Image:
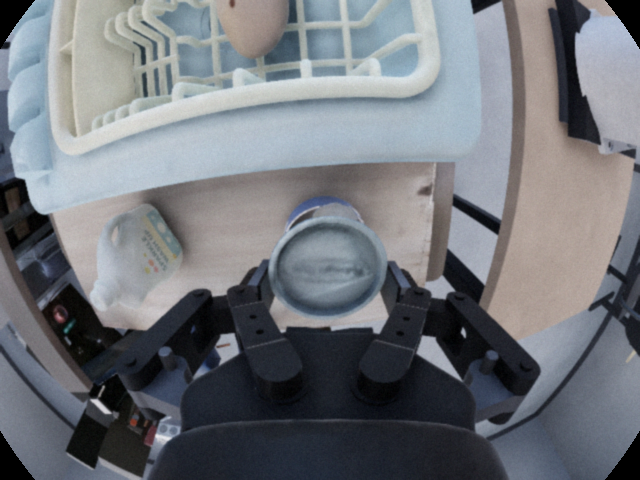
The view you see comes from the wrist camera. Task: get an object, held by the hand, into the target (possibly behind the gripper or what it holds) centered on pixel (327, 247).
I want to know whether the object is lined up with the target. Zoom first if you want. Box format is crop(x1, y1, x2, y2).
crop(240, 140, 430, 330)
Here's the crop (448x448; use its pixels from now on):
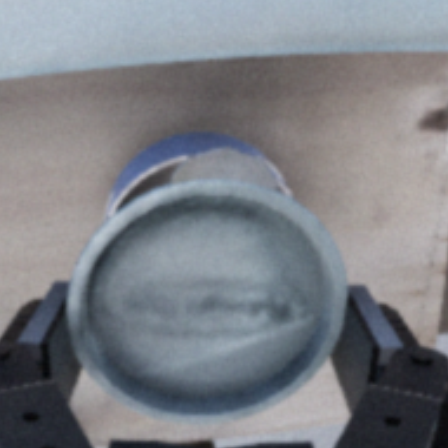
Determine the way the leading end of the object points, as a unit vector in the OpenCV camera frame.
[-0.08, -0.40, 0.91]
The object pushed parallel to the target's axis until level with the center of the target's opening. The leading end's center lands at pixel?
(196, 239)
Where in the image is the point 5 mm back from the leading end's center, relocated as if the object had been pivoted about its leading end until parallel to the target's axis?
(208, 310)
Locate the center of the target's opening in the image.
(205, 254)
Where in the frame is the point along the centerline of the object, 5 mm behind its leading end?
(208, 310)
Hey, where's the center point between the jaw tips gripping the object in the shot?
(209, 319)
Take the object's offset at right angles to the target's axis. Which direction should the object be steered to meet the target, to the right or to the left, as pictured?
It should be steered to the right.
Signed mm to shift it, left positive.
-1.9 mm
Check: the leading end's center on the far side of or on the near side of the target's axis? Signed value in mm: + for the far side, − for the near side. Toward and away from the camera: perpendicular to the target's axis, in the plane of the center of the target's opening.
-5.4
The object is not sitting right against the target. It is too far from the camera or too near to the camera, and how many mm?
Too near to the camera, by 5.4 mm.
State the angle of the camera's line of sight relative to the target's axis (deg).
27°
